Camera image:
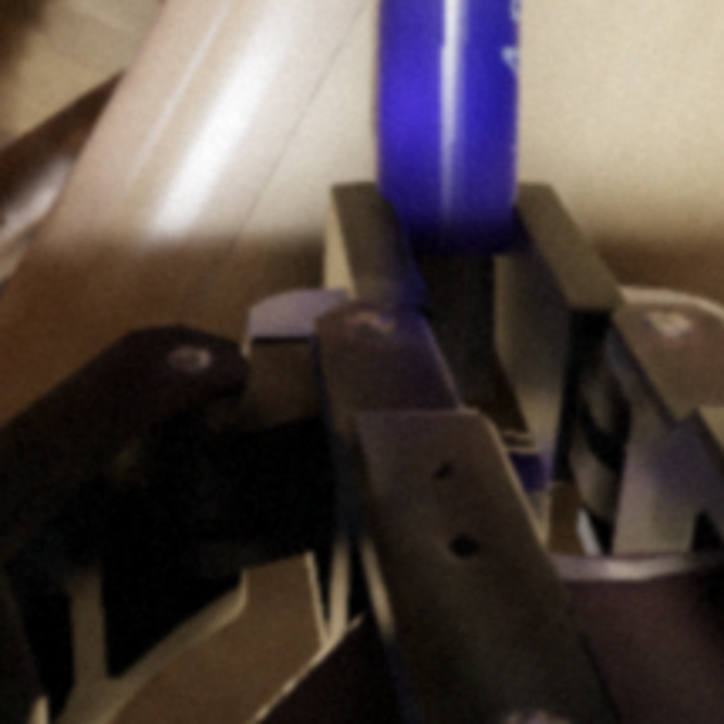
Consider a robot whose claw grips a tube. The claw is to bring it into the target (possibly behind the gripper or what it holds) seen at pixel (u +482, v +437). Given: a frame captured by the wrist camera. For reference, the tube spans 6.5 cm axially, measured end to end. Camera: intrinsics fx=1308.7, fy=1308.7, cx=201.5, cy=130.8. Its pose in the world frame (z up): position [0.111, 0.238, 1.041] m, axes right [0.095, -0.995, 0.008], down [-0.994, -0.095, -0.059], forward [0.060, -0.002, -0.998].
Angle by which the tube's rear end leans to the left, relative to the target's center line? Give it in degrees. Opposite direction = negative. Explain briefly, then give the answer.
Leading end at (441, 391)
30 mm back along its center line: (446, 157)
If it were straight, that would be at (461, 158)
The difference has a component of 14.1 px to the left
At about 7.92 px/mm, that's 14.1 / 7.92 = 1.8 mm
Its rear end leans asin(1.8 / 30) = 3° that way, so its leading end points to the right
Answer: 3
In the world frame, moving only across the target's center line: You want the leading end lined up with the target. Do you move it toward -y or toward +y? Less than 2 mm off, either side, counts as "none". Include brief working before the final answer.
Move to the right ≈ 5.5 mm, along [0.00, -0.98, 0.21]
Move further from the camera ≈ 2.2 mm, along [0.00, -0.21, -0.98]
y: 5.5 × -0.98 + 2.2 × -0.21 = -5.9 mm
Answer: -y
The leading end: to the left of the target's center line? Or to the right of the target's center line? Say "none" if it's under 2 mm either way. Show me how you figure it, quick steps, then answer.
Leading end at (441, 391), target at (482, 437)
Gap along the axis ≈ 5.5 mm
Pushed straight in, it lands at (438, 434)
Its miss has a component of 44.2 px to the left
Scale that way ≈ 8.0 px/mm
Offset = 44.2 / 8.0 = 5.5 mm
Answer: left
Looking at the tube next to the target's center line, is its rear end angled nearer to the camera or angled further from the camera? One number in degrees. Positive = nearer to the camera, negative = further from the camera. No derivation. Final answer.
4
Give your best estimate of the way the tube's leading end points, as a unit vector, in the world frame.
[-1.00, -0.07, -0.06]
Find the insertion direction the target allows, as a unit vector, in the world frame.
[-1.00, 0.00, 0.00]
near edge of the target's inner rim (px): (482, 447)
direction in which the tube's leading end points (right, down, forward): [-0.02, 1.00, 0.00]
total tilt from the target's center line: 5 degrees
